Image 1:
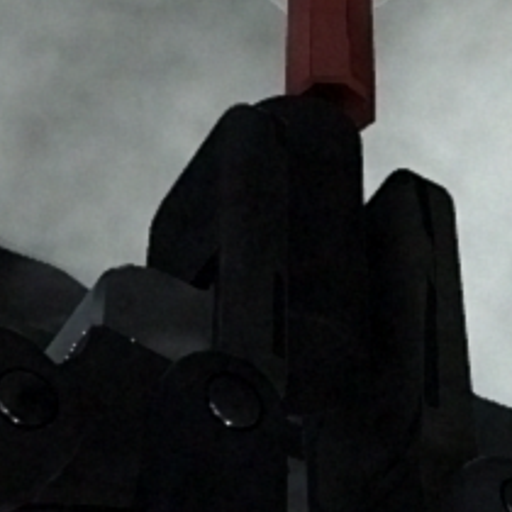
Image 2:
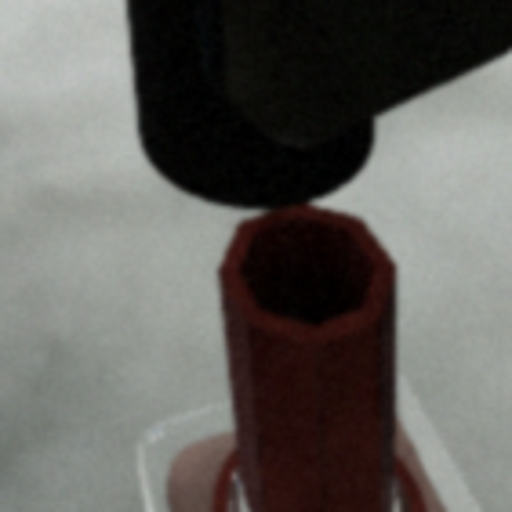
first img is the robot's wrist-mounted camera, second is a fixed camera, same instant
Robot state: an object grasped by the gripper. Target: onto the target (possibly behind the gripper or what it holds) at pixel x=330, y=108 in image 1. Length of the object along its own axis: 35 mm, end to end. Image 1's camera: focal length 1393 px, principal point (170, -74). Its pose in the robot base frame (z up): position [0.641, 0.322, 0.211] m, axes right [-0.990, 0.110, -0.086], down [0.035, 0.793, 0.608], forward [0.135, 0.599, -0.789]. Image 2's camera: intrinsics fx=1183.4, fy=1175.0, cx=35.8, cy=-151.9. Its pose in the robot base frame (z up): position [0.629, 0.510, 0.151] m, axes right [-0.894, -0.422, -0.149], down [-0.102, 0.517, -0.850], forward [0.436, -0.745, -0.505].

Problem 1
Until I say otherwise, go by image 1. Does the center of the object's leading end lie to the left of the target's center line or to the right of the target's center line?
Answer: left

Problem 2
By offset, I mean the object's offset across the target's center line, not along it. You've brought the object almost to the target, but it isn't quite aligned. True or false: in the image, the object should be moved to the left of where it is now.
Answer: False

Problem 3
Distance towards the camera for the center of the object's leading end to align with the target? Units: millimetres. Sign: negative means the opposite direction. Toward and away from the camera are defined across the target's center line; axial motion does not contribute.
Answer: -3.2

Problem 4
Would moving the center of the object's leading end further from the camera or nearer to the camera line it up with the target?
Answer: further

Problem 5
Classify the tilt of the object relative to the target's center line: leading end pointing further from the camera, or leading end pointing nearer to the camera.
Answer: further
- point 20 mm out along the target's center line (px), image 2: (295, 63)
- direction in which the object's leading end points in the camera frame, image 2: [0.11, 0.88, 0.45]
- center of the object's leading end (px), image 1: (294, 144)
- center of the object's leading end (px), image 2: (254, 128)
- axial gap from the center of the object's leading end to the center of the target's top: 9.7 mm
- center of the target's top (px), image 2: (306, 268)
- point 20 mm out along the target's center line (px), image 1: (331, 225)
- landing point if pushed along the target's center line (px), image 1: (296, 90)
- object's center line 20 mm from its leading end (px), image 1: (292, 263)
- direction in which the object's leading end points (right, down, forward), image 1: [0.09, -0.55, 0.83]
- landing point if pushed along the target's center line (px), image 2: (261, 219)

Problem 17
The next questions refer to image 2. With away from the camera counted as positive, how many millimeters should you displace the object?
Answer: -4.6 mm

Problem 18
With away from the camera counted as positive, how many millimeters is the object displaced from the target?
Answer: 4.6 mm
